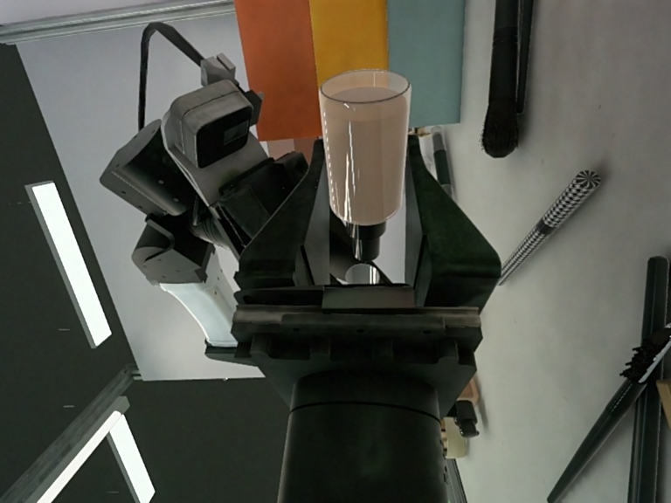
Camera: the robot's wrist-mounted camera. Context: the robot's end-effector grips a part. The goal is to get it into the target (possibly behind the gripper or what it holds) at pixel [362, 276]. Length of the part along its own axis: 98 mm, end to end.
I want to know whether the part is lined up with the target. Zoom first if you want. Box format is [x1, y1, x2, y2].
[300, 150, 480, 330]
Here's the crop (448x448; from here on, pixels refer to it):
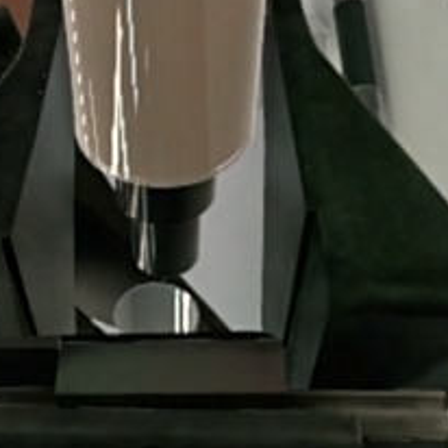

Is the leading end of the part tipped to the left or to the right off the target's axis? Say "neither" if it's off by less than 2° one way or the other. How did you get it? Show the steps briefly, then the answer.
Leading end at [166, 256]
50 mm back along its center line: [164, 82]
If it were straight, that would be at [166, 85]
The difference has a component of 2.5 px to the left
At about 5.0 px/mm, that's 2.5 / 5.0 = 0.5 mm
Its rear end leans asin(0.5 / 50) = 1° that way, so its leading end points to the right
Final answer: neither

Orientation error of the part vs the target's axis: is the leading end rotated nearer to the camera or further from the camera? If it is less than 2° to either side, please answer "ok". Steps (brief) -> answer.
If it were straight, the part would be seen about 43° from end-on
It's seen about 44° from end-on
Its rear end leans 44 - 43 = 1° further from the camera, so its leading end points nearer to the camera
Final answer: ok

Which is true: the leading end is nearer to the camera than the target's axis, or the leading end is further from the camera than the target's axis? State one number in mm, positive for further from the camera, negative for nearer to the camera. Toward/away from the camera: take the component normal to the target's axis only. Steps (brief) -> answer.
Leading end at [166, 256], target at [156, 314]
Gap along the axis ≈ 25.5 mm
Pushed straight in, it lands at [166, 321]
Its miss has a component of 7.0 px nearer to the camera
Scale that way ≈ 2.93 px/mm
Offset = 7.0 / 2.93 = 2.4 mm
Final answer: -2.4

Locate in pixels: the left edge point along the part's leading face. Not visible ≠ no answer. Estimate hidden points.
[133, 256]

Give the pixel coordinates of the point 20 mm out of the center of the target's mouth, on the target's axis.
[155, 264]

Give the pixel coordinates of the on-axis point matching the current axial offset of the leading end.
[155, 248]

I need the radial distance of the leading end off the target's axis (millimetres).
3.6 mm
